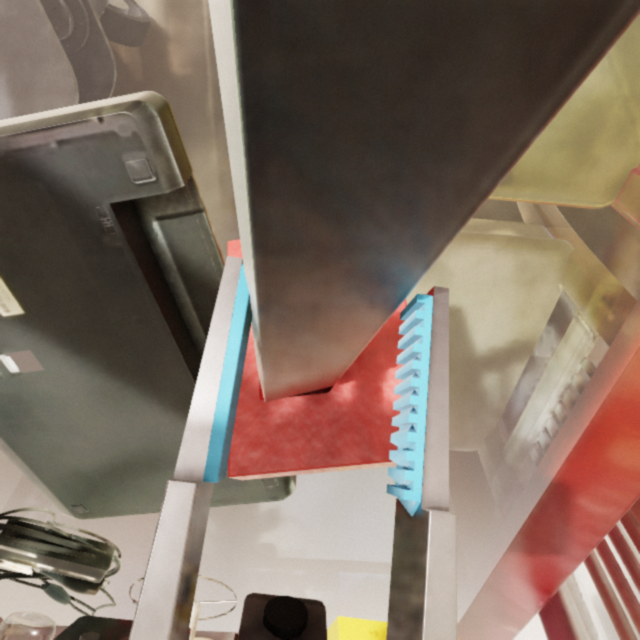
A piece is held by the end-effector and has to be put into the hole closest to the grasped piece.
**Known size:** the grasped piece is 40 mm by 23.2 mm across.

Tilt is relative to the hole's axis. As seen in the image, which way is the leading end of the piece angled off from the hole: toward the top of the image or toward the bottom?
top

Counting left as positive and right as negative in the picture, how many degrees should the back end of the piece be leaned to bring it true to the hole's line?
13.9°

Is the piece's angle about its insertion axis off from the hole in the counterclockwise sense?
Yes.

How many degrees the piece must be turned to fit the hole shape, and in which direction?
9.8° clockwise

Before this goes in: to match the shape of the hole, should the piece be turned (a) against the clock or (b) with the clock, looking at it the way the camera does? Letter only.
b

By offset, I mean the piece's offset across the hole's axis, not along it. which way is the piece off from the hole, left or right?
right

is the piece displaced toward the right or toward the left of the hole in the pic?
toward the right

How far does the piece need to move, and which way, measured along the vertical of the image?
1 mm toward the top

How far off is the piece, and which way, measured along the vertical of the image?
1 mm toward the bottom

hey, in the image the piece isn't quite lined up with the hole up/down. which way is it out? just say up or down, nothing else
down
